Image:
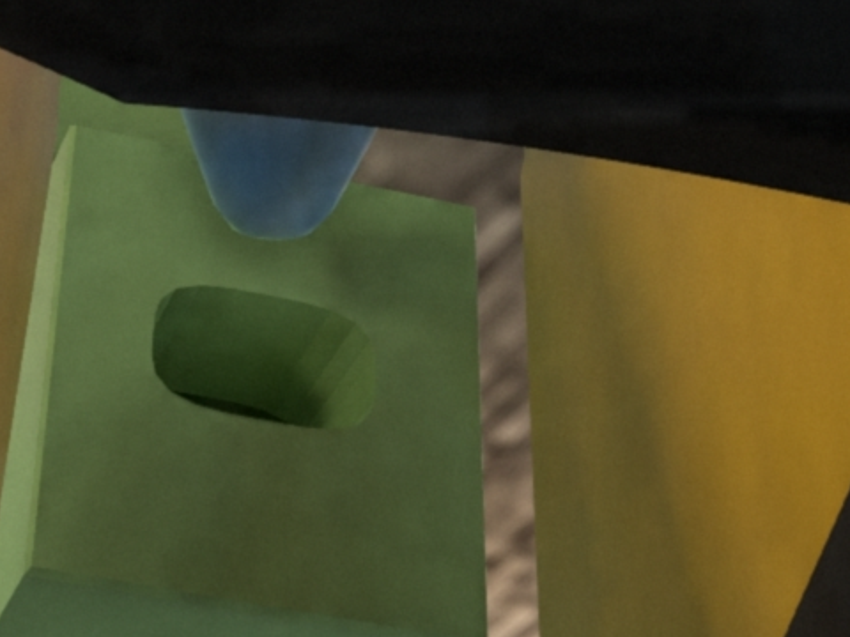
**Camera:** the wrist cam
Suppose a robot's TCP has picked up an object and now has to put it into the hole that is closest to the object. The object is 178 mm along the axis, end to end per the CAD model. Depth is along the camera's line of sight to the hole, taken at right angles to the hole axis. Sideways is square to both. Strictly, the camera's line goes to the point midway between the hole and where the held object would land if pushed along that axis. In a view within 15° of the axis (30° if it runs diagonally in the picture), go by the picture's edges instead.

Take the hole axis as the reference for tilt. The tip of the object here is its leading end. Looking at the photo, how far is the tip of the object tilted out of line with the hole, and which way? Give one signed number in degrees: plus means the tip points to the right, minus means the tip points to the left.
15°
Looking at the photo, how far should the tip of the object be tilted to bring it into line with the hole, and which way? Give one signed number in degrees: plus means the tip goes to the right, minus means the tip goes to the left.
-15°
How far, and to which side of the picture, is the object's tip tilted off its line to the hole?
15° to the right
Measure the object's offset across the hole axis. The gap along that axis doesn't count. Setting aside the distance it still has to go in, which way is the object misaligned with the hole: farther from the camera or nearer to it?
Farther
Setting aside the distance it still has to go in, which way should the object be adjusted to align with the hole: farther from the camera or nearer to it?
Nearer
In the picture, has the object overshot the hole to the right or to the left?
It has overshot to the left.
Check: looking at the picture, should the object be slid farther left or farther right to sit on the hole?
Farther right
